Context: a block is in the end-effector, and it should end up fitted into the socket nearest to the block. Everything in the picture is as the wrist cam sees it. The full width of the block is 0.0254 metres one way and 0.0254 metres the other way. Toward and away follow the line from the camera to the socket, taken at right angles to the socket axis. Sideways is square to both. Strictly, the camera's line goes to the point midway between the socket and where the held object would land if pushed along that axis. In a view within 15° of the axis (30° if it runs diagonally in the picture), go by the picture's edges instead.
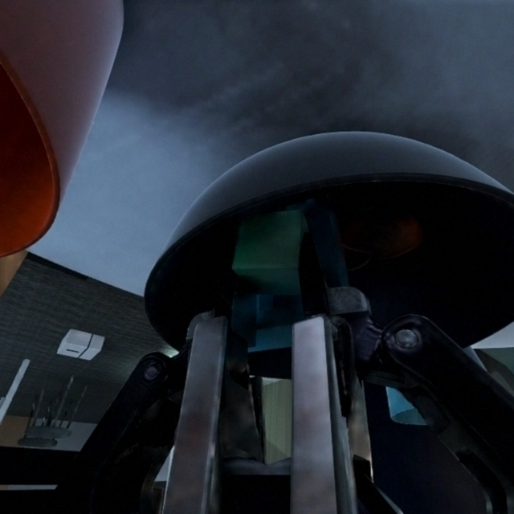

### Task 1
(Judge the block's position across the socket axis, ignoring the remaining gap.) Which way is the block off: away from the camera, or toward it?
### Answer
away
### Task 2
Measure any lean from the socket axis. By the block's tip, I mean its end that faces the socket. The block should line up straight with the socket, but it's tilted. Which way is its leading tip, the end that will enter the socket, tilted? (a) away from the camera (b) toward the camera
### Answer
a
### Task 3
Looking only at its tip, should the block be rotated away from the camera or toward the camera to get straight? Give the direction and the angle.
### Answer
Toward the camera, 9°
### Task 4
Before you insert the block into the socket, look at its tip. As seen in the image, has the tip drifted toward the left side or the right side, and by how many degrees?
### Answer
The left side, 4 degrees
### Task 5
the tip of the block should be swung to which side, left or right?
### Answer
right
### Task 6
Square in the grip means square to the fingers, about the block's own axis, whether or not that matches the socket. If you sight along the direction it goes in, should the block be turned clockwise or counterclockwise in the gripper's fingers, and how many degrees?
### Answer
Counterclockwise, 10 degrees
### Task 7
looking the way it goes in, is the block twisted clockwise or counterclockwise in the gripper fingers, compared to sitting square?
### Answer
clockwise
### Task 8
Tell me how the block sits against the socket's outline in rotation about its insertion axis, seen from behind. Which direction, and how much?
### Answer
Clockwise, 8 degrees
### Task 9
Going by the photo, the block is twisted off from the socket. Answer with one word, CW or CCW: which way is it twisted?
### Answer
CW
